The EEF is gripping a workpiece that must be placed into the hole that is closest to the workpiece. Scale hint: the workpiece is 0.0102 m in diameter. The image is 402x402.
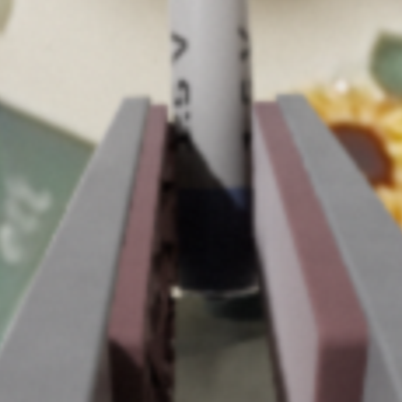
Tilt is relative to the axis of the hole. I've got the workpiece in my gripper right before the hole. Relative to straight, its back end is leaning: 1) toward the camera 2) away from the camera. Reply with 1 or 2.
2
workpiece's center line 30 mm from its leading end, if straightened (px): (213, 57)
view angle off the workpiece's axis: 81 deg
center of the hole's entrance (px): (246, 306)
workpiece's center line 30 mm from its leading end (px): (211, 60)
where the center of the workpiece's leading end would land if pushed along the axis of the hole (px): (218, 310)
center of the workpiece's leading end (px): (218, 300)
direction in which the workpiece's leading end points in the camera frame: [0.03, 1.00, 0.05]
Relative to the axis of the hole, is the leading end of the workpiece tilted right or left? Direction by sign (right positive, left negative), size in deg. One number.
1
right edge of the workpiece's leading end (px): (259, 299)
